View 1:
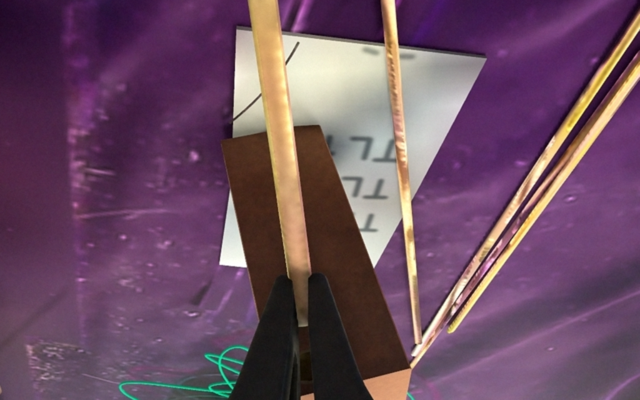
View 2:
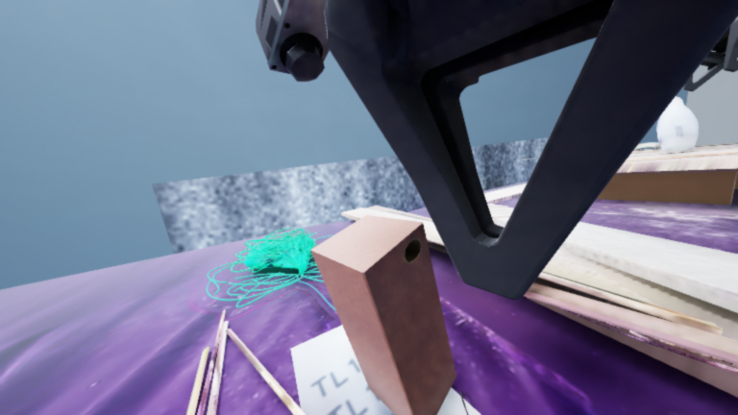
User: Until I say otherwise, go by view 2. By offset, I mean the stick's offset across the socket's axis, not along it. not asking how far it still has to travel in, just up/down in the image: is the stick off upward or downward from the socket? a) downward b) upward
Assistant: a
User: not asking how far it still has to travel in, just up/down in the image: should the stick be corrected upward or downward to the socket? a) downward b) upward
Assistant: b
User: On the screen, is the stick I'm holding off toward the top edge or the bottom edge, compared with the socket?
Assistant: bottom
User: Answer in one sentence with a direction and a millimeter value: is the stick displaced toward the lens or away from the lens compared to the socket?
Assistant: It is displaced 1.1 mm away from the lens.
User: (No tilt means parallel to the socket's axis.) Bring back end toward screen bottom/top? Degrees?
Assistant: Toward screen top, 1.7°
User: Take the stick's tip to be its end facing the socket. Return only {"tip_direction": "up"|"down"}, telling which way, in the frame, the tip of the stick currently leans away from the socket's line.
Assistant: {"tip_direction": "up"}
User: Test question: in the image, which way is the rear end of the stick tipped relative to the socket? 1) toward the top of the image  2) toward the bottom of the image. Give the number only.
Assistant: 2
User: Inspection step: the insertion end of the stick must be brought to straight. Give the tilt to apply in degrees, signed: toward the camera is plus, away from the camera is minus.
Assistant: -2.9°
